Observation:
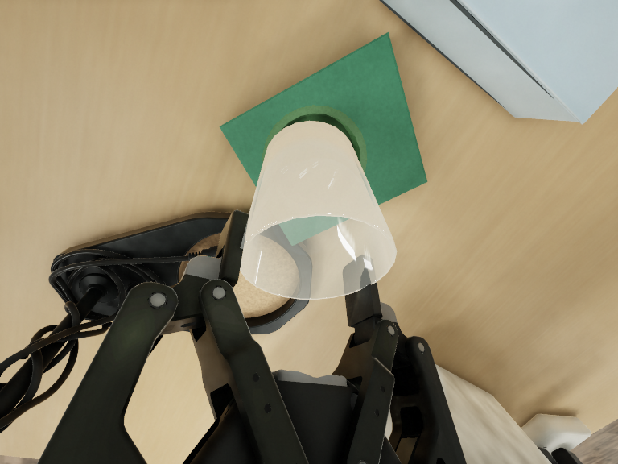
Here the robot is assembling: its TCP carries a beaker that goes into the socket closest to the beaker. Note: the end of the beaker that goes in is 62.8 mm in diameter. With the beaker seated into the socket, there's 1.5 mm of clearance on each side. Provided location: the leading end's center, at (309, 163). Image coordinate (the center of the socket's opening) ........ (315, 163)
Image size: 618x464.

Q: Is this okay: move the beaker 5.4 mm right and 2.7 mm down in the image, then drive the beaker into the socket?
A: Not yet. Tilt the beaker's tail end 3° right and 24° up in the image, pivoting on its leading end. Then make that move, and guide it straight in.
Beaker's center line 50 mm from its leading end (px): (313, 219)
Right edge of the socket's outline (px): (360, 162)
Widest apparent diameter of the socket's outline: 94 px
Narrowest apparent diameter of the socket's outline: 90 px
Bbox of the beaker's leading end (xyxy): [264, 120, 354, 197]
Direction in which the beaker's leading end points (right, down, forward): [-0.04, -0.77, 0.63]

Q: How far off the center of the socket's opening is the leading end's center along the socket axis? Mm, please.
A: Can't tell exactly when looking along the axis: about 5 to 25 mm. A side view would settle it.
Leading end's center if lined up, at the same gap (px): (317, 167)
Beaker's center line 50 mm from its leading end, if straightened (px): (319, 185)
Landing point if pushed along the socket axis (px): (308, 160)
